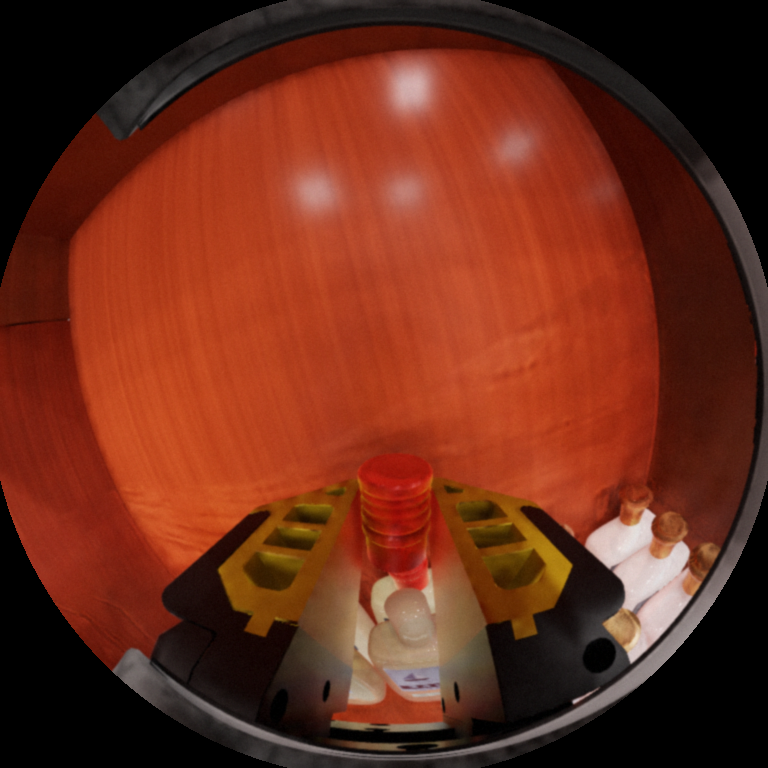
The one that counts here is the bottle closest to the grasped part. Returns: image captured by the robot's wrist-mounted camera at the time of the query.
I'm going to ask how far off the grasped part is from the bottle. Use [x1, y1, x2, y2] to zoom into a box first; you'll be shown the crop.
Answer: [280, 460, 550, 730]
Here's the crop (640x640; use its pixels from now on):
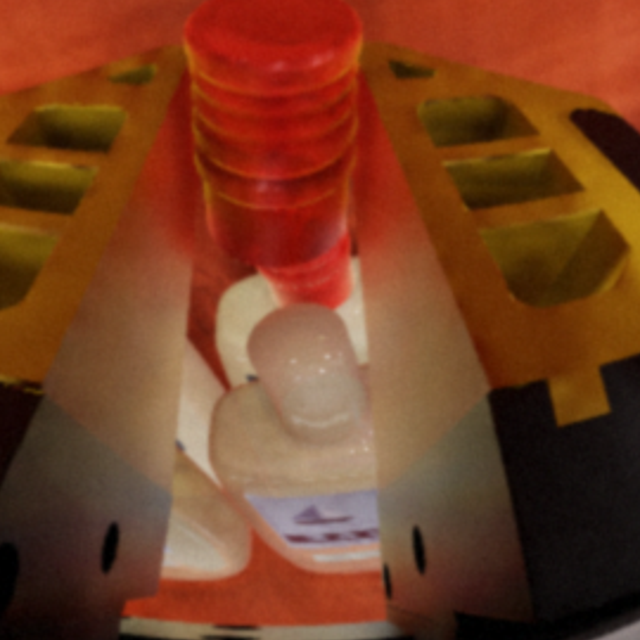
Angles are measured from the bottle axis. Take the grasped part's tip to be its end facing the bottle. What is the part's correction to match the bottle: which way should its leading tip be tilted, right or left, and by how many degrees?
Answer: Right, 12 degrees
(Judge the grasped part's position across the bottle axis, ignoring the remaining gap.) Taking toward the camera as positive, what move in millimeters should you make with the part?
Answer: 1.7 mm
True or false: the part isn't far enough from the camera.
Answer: False
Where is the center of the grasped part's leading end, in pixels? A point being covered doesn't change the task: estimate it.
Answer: (276, 221)
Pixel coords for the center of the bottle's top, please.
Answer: (296, 340)
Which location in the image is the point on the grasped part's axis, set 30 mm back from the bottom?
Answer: (273, 61)
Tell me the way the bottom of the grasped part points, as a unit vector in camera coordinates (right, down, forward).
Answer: [0.04, 0.98, 0.18]
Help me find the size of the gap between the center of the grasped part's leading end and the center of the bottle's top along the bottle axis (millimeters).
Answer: 31.9 mm
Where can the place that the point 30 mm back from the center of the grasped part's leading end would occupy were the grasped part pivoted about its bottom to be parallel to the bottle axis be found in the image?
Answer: (226, 68)
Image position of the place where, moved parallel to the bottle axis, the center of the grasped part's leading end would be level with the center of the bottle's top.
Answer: (314, 327)
